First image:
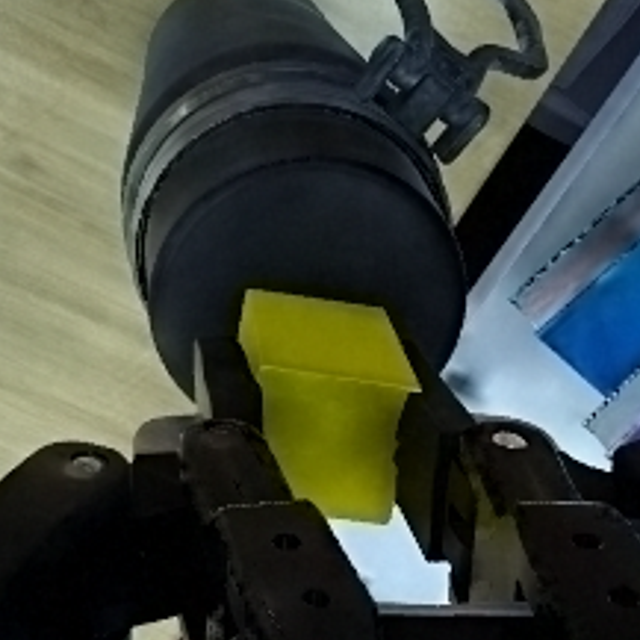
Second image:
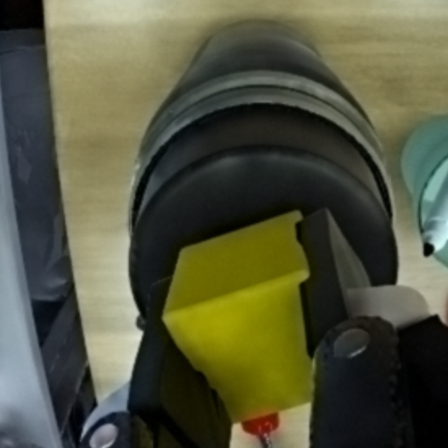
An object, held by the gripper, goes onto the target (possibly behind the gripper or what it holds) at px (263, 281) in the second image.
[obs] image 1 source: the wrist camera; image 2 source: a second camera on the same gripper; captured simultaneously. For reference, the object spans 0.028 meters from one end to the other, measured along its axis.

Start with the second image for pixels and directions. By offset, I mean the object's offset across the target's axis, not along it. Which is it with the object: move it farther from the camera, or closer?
Move it farther from the camera, 5.3 mm.
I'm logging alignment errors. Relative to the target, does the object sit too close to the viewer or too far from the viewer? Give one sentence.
It sits too close to the viewer.
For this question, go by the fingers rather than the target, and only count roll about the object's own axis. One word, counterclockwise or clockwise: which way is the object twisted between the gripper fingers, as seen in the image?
clockwise
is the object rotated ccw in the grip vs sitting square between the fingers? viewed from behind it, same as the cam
no
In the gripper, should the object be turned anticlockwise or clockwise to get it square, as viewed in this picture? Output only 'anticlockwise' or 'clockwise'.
anticlockwise
